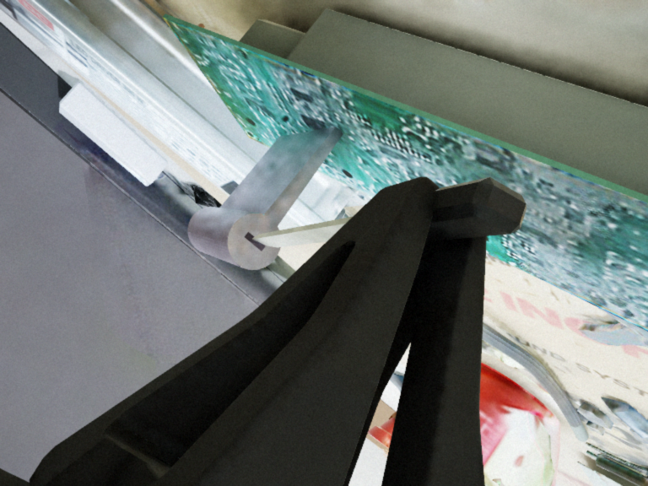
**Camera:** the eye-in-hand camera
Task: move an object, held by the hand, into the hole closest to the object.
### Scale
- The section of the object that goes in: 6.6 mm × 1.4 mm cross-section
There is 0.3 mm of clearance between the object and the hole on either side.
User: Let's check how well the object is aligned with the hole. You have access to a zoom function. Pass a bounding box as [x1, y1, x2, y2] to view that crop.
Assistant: [230, 190, 330, 290]
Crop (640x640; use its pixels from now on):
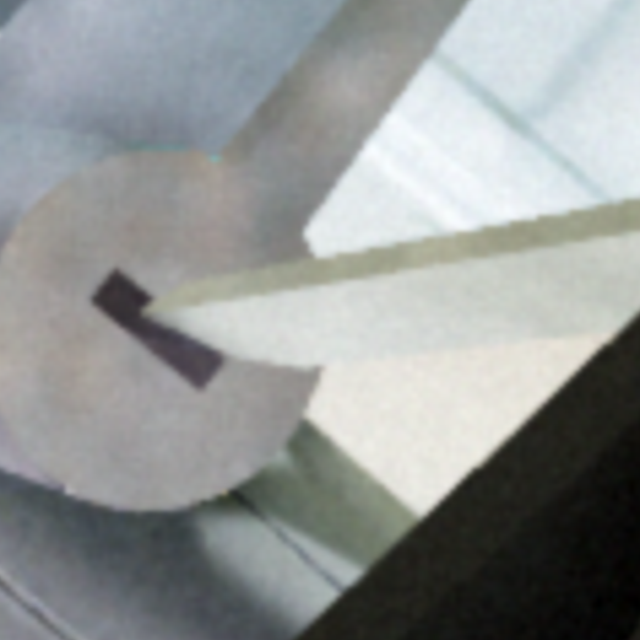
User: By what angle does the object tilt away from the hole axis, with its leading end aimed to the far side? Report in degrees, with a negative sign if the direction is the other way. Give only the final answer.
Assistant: 3.6
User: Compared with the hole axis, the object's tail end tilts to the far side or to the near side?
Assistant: near side
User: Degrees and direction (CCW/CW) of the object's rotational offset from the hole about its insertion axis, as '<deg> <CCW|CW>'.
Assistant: 14.4 CCW
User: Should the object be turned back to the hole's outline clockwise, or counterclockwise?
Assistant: clockwise
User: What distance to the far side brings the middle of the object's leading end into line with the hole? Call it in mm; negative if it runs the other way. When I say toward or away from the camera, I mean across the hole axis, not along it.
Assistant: 0
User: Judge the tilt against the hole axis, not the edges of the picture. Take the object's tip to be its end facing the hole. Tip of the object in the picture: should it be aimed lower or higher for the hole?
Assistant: higher
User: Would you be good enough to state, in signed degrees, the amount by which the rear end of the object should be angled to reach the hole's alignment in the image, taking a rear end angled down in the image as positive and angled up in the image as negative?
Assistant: +7.0°
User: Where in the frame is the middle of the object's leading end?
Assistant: (190, 333)
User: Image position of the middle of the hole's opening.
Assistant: (158, 330)
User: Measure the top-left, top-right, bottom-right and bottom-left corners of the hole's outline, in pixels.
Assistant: (115, 266), (226, 359), (201, 393), (88, 300)
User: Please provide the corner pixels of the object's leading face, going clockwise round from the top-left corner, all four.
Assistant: (141, 305), (243, 351), (239, 361), (137, 315)
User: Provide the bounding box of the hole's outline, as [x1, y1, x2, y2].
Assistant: [88, 266, 226, 393]
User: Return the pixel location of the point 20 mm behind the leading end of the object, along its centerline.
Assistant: (337, 311)
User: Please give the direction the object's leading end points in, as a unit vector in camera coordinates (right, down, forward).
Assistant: [-0.40, 0.05, 0.91]
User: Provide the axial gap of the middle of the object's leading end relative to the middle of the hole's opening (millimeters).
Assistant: 3
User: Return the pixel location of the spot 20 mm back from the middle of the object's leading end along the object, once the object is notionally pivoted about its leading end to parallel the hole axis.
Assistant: (351, 373)
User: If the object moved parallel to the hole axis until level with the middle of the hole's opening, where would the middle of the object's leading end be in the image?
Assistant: (168, 327)
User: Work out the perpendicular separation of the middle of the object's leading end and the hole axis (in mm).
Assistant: 0
